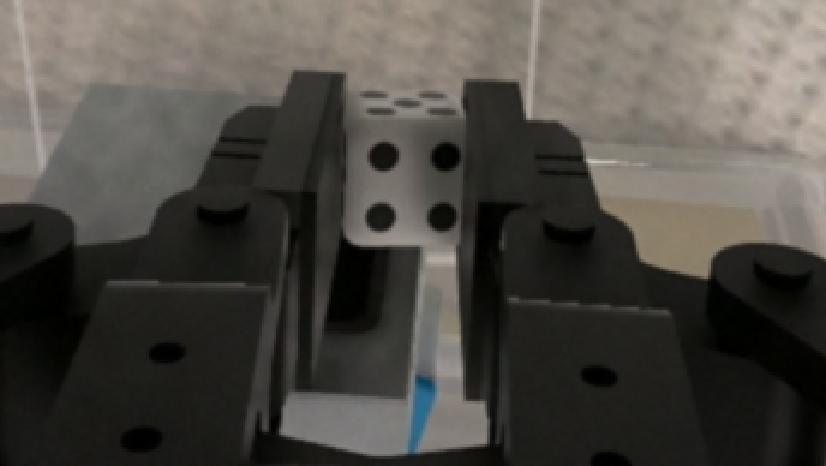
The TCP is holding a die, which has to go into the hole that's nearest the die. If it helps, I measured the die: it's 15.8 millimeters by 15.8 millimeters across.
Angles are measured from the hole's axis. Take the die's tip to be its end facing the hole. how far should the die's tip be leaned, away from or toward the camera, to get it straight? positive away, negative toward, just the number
+21°
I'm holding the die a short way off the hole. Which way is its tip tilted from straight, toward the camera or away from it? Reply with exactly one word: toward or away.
toward
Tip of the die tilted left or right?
Left
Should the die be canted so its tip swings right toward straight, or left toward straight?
Right
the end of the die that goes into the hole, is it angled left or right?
left
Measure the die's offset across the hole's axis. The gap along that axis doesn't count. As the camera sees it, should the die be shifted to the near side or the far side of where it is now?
the far side
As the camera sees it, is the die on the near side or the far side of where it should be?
the near side
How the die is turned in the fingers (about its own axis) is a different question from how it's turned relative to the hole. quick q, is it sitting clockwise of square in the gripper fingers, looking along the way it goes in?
no
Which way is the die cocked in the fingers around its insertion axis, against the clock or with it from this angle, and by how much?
Against the clock, 9°
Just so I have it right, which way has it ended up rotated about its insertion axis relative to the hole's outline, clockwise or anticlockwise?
Anticlockwise
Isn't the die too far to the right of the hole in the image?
Yes
